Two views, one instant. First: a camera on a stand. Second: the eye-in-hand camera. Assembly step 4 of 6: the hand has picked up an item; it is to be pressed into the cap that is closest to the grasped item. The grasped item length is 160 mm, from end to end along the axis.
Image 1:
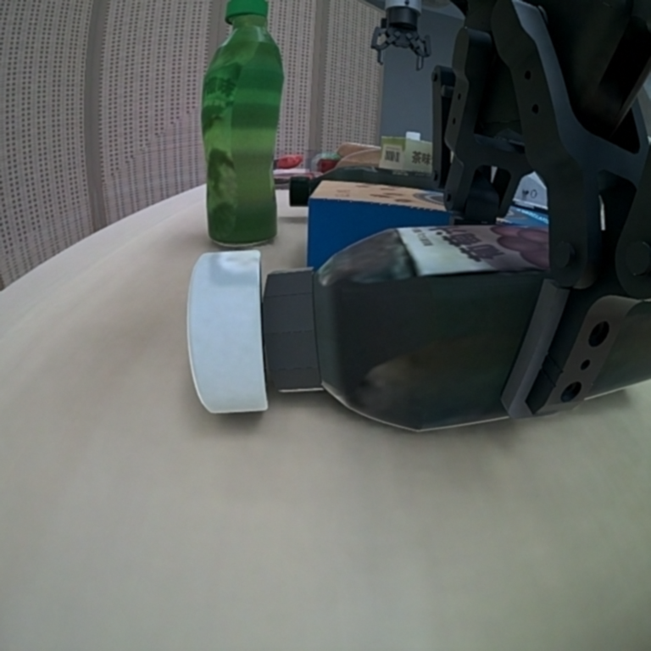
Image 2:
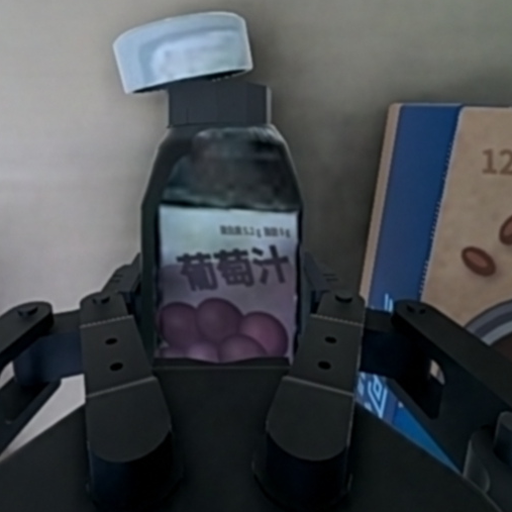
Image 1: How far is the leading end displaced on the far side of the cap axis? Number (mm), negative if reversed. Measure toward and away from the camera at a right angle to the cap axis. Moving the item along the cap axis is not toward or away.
10.7

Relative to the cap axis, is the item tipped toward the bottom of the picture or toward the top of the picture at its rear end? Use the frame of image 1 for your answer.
Up

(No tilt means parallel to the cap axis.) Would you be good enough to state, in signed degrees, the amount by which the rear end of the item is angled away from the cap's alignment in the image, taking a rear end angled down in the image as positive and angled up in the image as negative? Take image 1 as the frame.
-2°

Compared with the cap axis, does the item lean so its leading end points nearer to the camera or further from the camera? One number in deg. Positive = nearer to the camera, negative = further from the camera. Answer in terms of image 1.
-13
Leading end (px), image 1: (277, 331)
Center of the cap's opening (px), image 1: (262, 330)
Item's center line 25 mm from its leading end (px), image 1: (360, 324)
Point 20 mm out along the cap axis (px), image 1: (334, 326)
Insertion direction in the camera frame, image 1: [-0.98, 0.05, -0.17]
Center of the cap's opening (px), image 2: (189, 81)
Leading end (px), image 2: (218, 90)
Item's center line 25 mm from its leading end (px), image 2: (218, 162)
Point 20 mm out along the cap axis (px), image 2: (201, 140)
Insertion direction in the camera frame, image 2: [-0.18, -0.95, -0.26]
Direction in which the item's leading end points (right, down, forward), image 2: [-0.01, -0.99, -0.12]
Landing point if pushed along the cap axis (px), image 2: (215, 77)
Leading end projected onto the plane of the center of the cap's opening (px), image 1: (263, 332)
